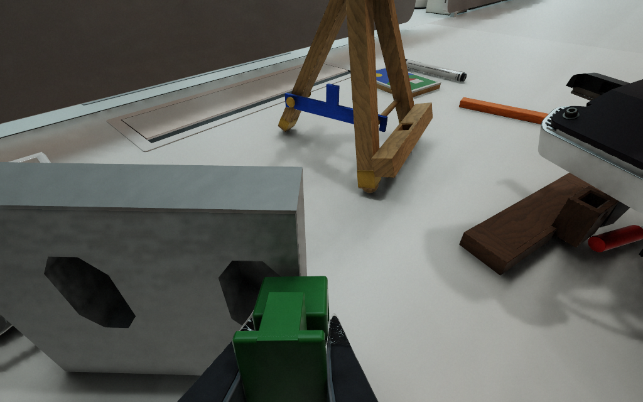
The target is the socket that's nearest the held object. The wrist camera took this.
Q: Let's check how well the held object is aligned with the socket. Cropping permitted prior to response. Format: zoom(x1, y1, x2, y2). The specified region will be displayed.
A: zoom(120, 112, 410, 402)
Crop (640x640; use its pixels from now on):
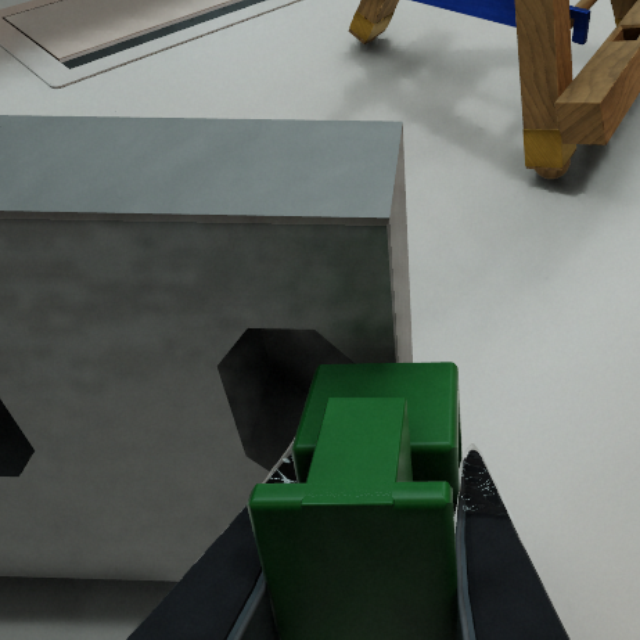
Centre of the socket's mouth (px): (300, 415)
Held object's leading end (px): (393, 427)
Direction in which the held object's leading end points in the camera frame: [0.03, -0.43, 0.90]
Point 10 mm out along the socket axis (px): (288, 469)
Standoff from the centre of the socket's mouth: 5 mm
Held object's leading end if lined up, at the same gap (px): (294, 443)
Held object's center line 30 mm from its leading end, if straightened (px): (373, 633)
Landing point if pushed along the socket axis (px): (396, 399)
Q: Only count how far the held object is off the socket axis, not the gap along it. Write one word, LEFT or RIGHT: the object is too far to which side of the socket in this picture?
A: RIGHT
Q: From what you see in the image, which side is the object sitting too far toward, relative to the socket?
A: The right
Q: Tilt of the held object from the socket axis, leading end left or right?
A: Right
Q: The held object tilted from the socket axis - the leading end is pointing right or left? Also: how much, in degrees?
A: Right, 2°
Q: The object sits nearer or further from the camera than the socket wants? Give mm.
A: Nearer, 8 mm.
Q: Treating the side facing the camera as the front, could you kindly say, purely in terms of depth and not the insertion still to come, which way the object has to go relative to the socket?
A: Toward the back
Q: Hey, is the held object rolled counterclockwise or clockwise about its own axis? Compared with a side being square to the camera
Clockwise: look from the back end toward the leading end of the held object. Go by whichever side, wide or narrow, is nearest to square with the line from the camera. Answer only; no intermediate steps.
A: Counterclockwise
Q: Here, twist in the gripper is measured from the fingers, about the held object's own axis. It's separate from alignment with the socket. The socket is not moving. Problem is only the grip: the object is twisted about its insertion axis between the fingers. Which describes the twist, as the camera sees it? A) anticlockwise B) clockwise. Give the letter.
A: A
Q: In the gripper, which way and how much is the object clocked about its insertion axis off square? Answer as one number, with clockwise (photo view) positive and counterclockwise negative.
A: -3°
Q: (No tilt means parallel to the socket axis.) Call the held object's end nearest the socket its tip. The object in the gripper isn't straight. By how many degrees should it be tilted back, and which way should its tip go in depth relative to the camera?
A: 13°, tip toward the camera
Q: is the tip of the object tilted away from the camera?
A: yes
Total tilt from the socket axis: 13°
